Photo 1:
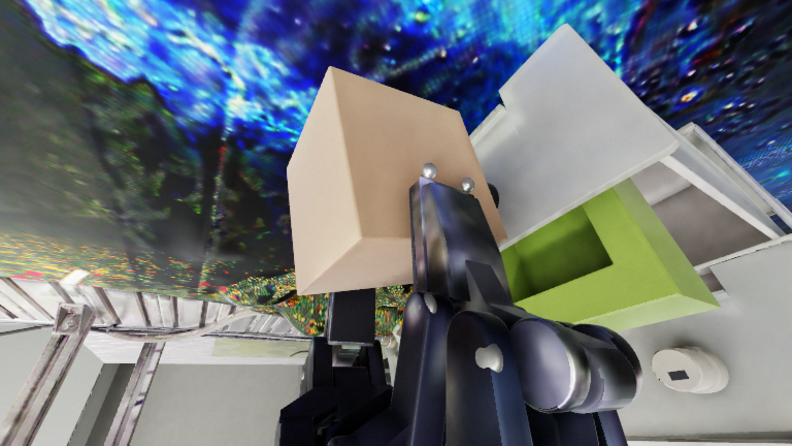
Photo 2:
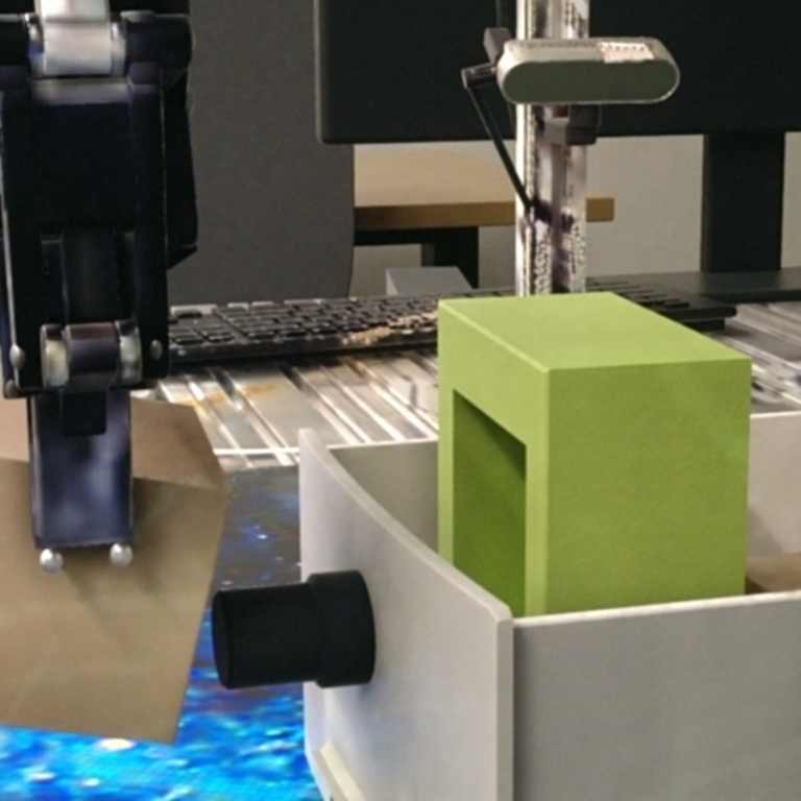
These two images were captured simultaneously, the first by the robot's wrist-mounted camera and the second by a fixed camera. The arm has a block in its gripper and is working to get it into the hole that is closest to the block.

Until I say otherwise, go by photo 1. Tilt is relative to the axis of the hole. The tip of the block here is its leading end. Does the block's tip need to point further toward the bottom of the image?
Yes

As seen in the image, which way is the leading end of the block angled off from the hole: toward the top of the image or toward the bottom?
top

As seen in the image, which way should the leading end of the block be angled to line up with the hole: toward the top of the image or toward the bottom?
bottom

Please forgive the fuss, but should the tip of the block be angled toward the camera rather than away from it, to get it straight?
Yes

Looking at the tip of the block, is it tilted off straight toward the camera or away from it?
Away

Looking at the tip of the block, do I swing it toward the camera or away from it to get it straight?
Toward

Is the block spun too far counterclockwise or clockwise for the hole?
Clockwise
